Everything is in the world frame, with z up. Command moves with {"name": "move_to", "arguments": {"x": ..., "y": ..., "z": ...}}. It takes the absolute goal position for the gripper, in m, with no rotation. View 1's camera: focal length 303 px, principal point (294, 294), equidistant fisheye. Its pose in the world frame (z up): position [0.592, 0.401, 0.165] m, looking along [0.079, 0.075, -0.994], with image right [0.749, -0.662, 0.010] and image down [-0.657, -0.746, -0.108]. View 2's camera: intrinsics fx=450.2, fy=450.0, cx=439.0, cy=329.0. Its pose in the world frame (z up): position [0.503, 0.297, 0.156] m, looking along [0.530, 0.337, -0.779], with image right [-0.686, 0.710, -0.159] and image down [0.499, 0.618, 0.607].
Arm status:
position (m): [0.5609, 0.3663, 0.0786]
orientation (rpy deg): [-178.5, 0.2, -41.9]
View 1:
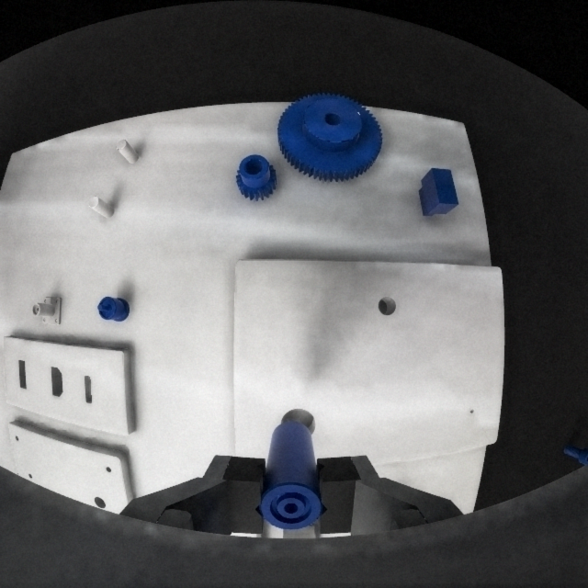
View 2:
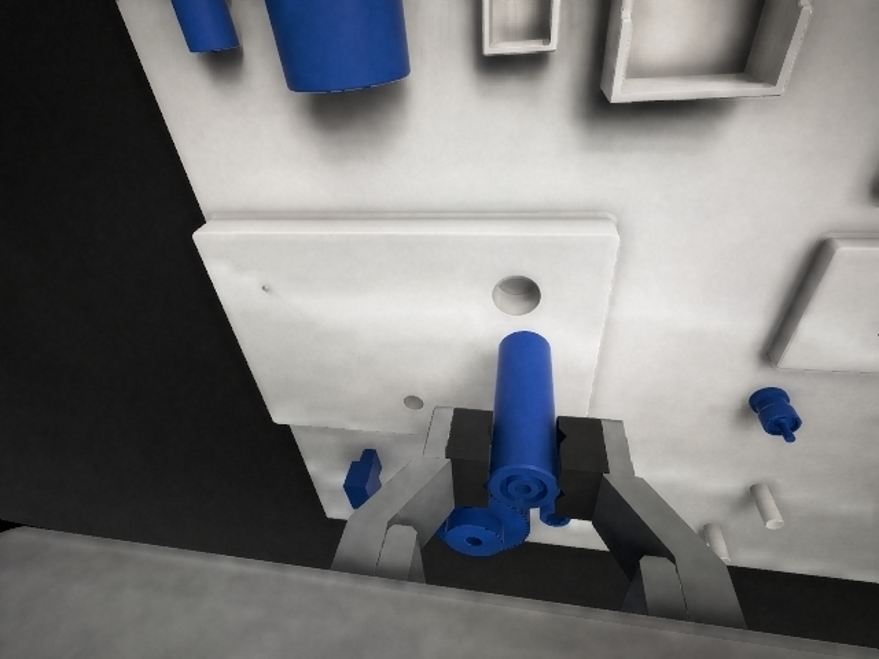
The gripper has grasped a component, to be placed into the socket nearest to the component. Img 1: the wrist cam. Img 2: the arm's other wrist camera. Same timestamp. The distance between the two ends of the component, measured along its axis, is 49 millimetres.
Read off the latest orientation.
[-178.5, 0.2, -41.9]
